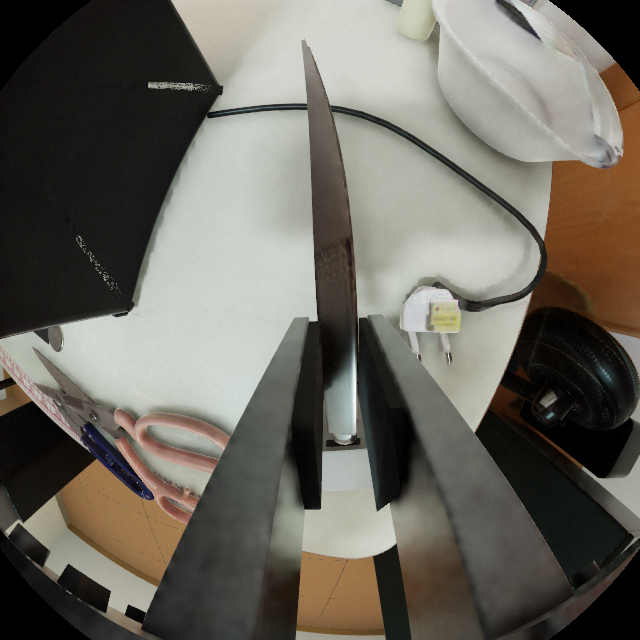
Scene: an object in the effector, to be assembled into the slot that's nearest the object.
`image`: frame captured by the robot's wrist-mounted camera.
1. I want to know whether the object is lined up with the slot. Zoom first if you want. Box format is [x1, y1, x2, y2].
[270, 340, 400, 470]
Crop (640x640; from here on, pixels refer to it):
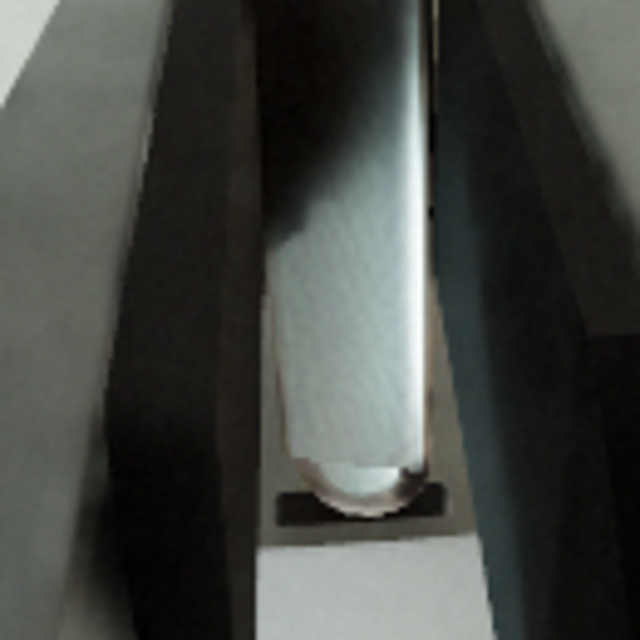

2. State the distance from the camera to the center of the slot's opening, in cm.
9.6 cm

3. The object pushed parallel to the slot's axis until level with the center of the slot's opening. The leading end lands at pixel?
(363, 547)

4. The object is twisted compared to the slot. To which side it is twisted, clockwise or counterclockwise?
Clockwise

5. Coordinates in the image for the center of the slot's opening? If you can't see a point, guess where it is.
(361, 504)

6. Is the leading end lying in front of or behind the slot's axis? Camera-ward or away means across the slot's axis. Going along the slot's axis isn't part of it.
In front

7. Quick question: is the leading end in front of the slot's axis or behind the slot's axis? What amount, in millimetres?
In front, 5.4 mm

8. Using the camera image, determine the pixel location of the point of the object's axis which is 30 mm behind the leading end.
(336, 78)

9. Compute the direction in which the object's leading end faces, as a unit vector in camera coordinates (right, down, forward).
[0.08, 0.99, 0.12]

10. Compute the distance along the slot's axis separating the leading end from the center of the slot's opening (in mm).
2.8 mm

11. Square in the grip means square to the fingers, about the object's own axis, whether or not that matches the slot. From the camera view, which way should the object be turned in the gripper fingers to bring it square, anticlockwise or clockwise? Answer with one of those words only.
anticlockwise

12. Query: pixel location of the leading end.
(362, 514)

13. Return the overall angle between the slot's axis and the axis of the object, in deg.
1°
